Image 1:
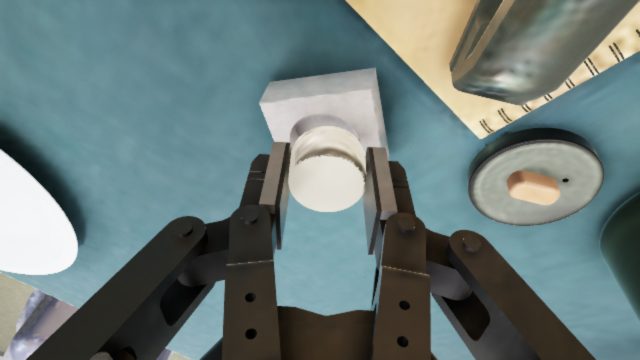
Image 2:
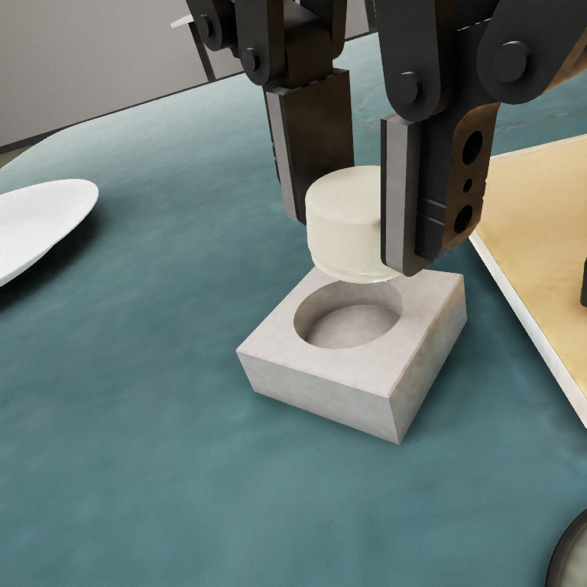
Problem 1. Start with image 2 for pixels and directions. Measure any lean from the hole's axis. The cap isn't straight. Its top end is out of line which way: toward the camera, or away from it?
toward

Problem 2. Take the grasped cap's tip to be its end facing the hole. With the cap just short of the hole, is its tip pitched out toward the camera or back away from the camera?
Back away from the camera

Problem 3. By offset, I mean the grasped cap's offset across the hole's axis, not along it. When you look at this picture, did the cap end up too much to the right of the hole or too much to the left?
right

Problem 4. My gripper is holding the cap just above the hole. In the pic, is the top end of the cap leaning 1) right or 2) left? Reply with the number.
1

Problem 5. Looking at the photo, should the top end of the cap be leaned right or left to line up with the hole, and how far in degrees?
Left, 9°

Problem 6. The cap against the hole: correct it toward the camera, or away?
toward the camera
